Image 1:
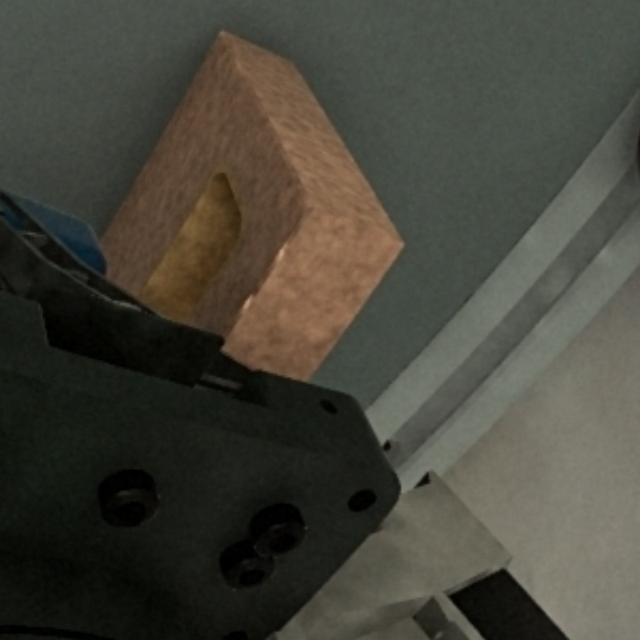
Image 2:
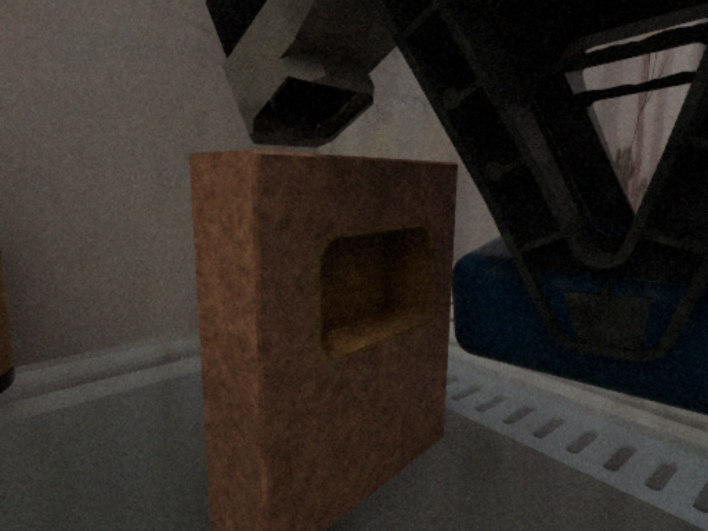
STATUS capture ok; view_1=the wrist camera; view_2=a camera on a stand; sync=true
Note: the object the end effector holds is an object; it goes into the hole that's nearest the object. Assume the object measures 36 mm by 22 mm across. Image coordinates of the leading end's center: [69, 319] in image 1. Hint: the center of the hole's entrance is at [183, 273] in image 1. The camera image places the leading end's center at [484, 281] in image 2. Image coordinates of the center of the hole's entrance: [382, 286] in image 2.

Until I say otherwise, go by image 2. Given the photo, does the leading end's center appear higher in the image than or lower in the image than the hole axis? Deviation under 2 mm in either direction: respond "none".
higher
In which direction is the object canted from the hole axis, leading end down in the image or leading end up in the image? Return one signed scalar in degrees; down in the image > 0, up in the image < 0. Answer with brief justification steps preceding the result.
Leading end at [484, 281]
30 mm back along its center line: [633, 302]
If it were straight, that would be at [633, 306]
The difference has a component of 3.9 px up in the image
At about 5.32 px/mm, that's 3.9 / 5.32 = 0.7 mm
Its tail end leans asin(0.7 / 30) = 1° that way, so its leading end points down in the image
So: 1
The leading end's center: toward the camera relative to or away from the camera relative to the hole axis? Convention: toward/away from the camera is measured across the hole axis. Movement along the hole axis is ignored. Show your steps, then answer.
Image 2: leading end at [484, 281], hole at [382, 286]
Image 1: leading end at [69, 319], hole at [183, 273]
Let g be the gap along the axis, d the offset away from image 2's camera, and s the offset downward in image 2
s ≈ -5.4 mm
In image 2 it looks 22.7 mm out along the axis: 0.8 g + 0.6 d + 0.02 s = 22.7
In image 1 it looks 16.4 mm across the axis (down is positive): 0.74 d - 0.68 s = 16.4
Solving: g = 15.6 mm, d = 17.2 mm
So: away
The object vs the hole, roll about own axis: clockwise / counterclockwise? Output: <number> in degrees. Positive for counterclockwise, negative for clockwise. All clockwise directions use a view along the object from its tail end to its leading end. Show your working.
Across its leading end, its midline runs from [482, 241] to [485, 319]
Matched to the hole, that would run from [485, 240] to [482, 321]
So it's rolled about 9° counterclockwise
So: 9
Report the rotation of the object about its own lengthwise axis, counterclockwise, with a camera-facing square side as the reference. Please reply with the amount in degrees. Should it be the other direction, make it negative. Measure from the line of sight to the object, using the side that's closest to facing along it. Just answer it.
22
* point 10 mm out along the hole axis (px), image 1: [138, 256]
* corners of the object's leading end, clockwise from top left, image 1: [98, 228], [116, 269], [38, 411], [27, 362]
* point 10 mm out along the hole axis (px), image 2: [420, 294]
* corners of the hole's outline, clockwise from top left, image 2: [319, 239], [431, 225], [427, 320], [320, 364]
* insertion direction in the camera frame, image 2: [-0.75, -0.13, 0.65]
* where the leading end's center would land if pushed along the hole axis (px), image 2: [426, 271]
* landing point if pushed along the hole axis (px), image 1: [138, 344]
